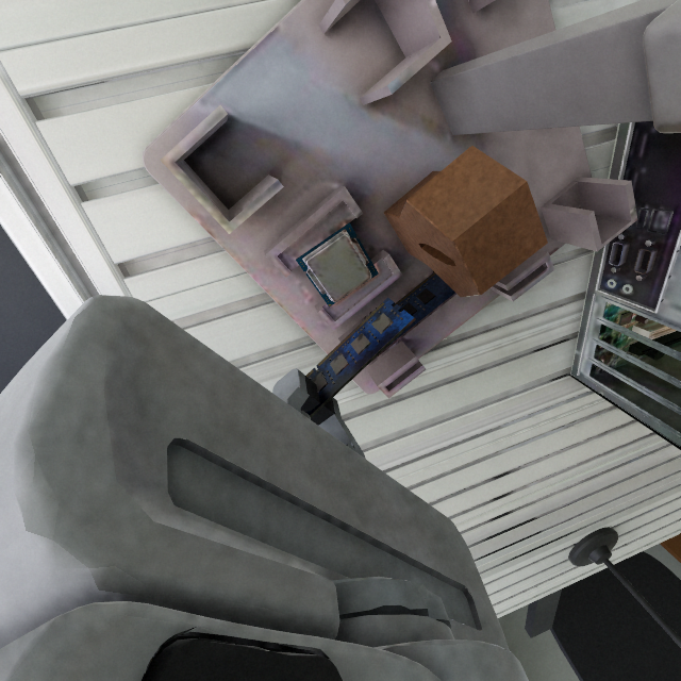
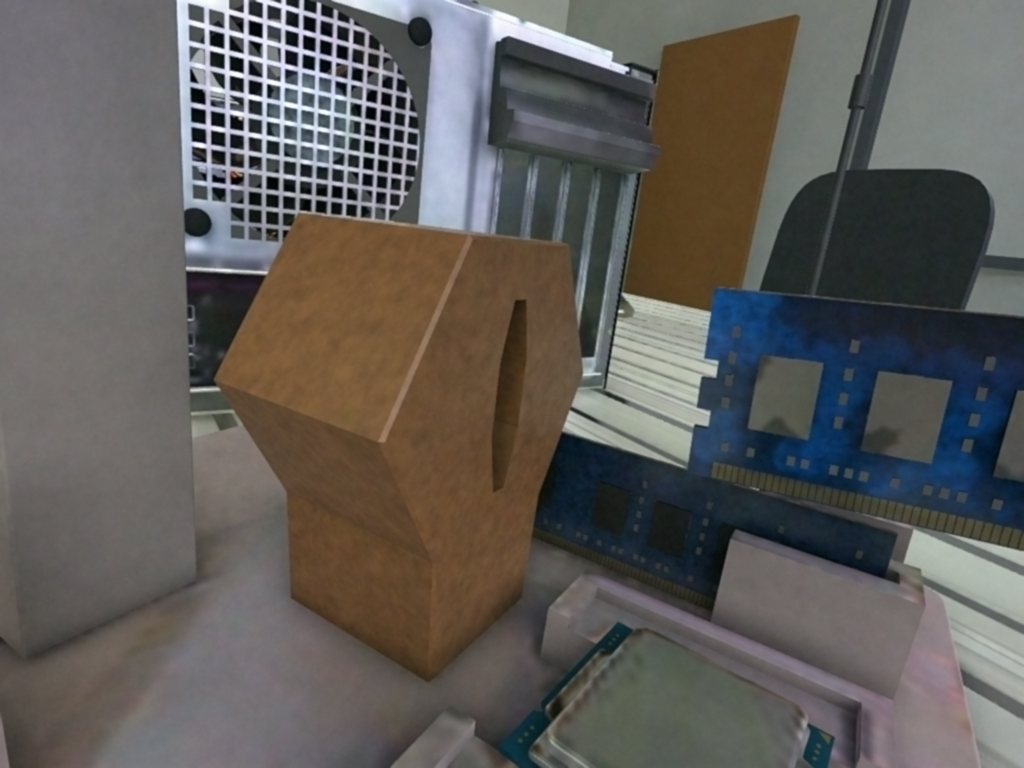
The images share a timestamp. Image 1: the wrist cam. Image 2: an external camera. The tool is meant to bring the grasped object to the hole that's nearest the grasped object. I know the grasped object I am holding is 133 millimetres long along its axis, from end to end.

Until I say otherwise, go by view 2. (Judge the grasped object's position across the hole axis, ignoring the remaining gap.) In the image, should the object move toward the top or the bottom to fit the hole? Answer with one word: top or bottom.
bottom

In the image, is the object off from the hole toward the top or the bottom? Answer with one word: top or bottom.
top

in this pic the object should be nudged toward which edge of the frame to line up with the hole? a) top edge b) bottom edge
b

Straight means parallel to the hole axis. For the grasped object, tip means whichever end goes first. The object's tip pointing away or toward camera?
toward

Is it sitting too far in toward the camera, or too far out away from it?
Too far out away from it

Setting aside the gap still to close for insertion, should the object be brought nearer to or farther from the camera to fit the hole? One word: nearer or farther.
nearer

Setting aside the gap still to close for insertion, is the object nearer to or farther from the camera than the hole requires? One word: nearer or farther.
farther

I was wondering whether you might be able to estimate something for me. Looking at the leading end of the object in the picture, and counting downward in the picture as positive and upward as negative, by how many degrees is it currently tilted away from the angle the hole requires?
+4°

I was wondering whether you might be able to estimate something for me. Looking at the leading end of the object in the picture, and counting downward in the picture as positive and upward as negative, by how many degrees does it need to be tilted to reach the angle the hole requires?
-4°

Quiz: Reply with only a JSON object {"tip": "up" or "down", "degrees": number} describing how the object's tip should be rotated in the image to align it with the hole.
{"tip": "up", "degrees": 4}
